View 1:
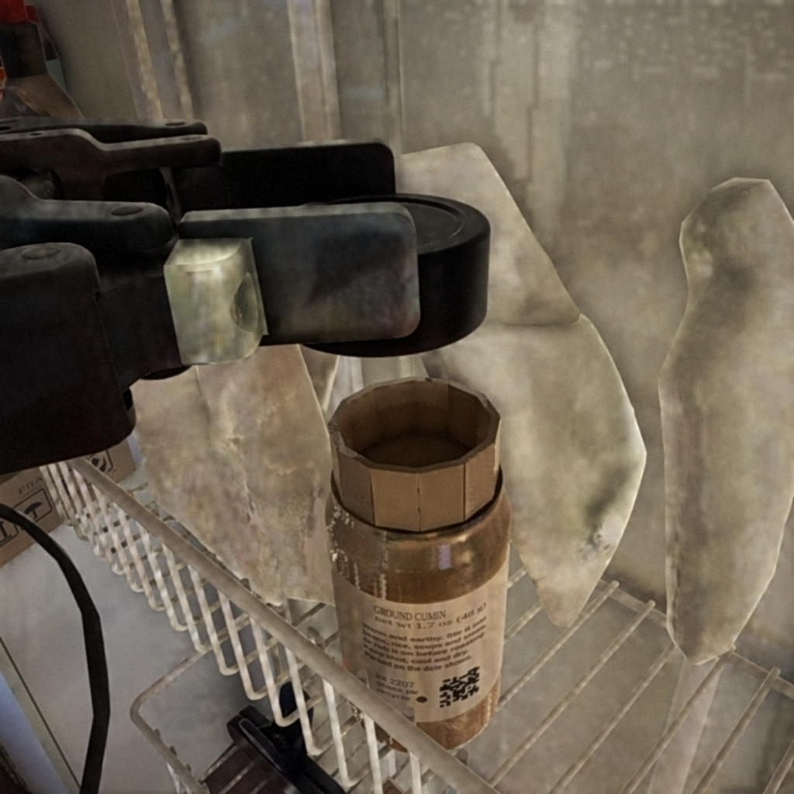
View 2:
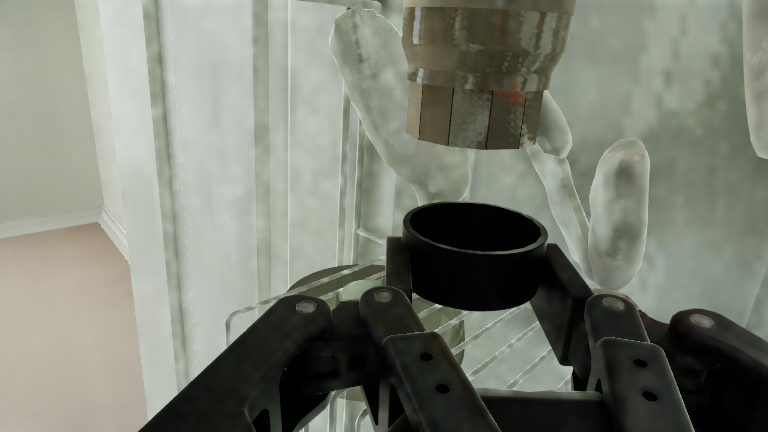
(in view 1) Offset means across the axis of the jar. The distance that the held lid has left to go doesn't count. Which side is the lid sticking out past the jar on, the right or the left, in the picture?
left

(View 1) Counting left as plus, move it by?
-6.2 mm

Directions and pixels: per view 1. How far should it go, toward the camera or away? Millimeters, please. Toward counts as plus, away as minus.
+3.0 mm

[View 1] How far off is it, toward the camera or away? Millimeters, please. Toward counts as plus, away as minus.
-3.0 mm
